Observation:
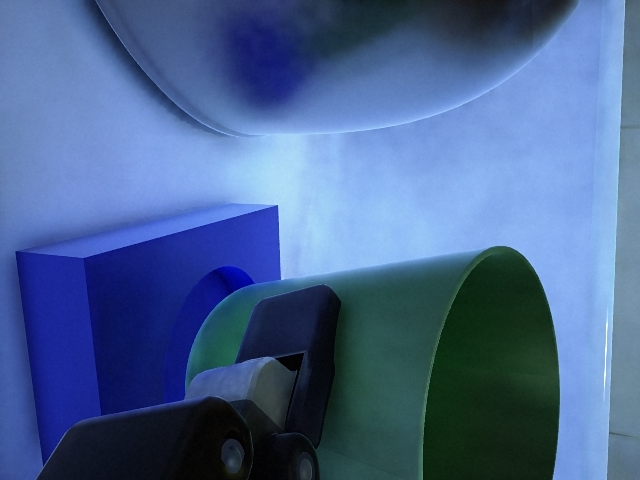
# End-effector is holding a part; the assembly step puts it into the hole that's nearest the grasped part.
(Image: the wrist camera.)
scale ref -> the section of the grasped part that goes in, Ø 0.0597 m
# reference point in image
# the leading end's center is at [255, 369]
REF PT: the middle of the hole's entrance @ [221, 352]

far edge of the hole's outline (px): [261, 360]
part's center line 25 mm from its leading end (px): [312, 380]
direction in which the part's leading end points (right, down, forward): [-0.75, 0.03, 0.66]
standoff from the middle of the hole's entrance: 17 mm
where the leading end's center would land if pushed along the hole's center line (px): [212, 361]
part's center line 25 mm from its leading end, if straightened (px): [325, 382]
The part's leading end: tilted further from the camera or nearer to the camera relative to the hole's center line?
further
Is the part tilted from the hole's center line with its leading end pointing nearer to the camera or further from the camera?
further
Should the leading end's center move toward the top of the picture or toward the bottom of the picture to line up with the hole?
up
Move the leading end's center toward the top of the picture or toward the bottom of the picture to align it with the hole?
up
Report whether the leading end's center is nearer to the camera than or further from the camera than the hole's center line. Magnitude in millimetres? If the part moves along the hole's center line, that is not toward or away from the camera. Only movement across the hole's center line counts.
4 mm nearer
